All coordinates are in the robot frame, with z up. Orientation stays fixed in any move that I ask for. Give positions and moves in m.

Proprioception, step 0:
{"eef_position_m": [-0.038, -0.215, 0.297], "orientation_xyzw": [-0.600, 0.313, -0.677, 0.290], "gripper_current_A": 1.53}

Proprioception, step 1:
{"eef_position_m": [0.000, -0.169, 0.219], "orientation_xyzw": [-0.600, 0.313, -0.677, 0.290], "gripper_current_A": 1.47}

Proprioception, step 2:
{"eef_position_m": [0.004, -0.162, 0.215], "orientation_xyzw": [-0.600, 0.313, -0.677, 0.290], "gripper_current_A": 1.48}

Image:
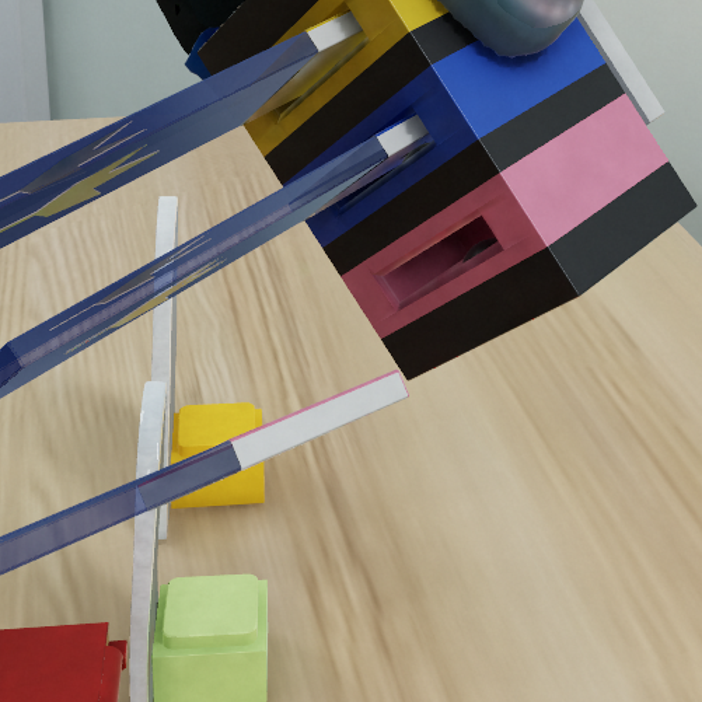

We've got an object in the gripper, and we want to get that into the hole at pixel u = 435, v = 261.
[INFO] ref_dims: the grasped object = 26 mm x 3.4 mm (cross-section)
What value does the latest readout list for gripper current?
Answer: 1.48 A
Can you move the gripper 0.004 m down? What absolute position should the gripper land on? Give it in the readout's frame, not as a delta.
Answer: [0.004, -0.162, 0.211]
